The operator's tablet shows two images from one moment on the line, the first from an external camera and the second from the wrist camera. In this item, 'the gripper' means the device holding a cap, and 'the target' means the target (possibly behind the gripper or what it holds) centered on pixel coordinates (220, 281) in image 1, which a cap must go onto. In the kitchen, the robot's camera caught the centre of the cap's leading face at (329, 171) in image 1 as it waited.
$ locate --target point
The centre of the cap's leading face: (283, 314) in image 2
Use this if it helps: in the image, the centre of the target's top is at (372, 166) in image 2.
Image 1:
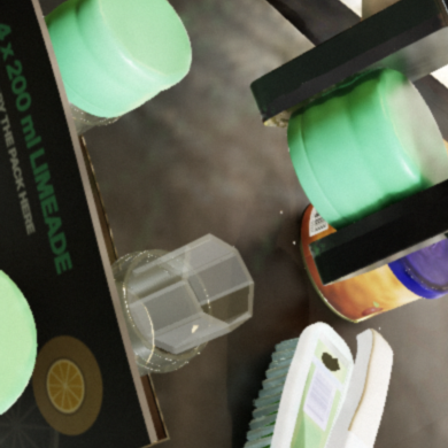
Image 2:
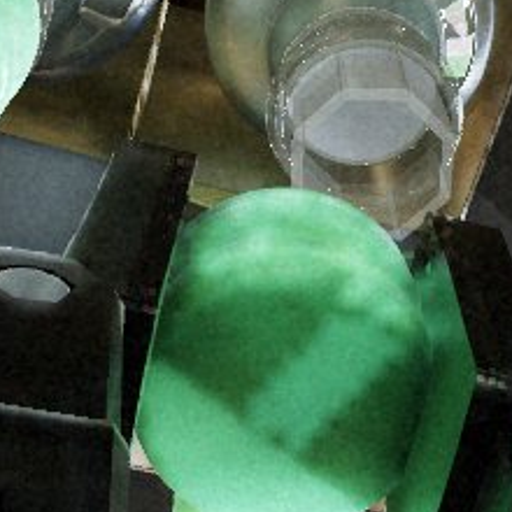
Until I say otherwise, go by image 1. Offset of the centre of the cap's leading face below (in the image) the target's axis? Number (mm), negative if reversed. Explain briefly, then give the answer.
Leading end at (329, 171), target at (220, 281)
Gap along the axis ≈ 34.2 mm
Pushed straight on, it lands at (190, 239)
Its miss has a component of 51.2 px toward the top of the picture
Scale that way ≈ 5.09 px/mm
Offset = 51.2 / 5.09 = 10.1 mm
=> -10.1
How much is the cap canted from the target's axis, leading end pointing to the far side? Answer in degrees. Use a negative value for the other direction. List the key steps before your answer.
If it were straight, the cap would be seen about 61° from end-on
It's seen about 65° from end-on
Its rear end leans 65 - 61 = 4° to the far side, so its leading end points to the near side
=> -4
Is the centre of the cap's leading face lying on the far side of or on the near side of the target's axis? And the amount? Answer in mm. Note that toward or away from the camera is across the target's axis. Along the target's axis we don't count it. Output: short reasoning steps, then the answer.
Image 1: leading end at (329, 171), target at (220, 281)
Image 2: leading end at (283, 314), target at (372, 166)
Let g be the gap along the axis, d the offset away from image 1's camera, and s the offset downward in image 1
s ≈ -10.1 mm
In image 1 it looks 24.7 mm out along the axis: 0.78 g + 0.63 d + 0.03 s = 24.7
In image 2 it looks 12.4 mm out along the axis: 0.36 g - 0.91 d + 0.21 s = 12.4
Solving: g = 34.1 mm, d = -2.5 mm
=> Near side, 2.5 mm
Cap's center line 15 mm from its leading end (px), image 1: (401, 137)
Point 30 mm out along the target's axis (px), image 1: (340, 227)
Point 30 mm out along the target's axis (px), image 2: (389, 276)
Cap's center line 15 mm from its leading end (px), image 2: (283, 385)
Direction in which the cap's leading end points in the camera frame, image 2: [-0.02, -0.33, 0.94]
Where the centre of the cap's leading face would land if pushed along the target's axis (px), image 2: (285, 181)
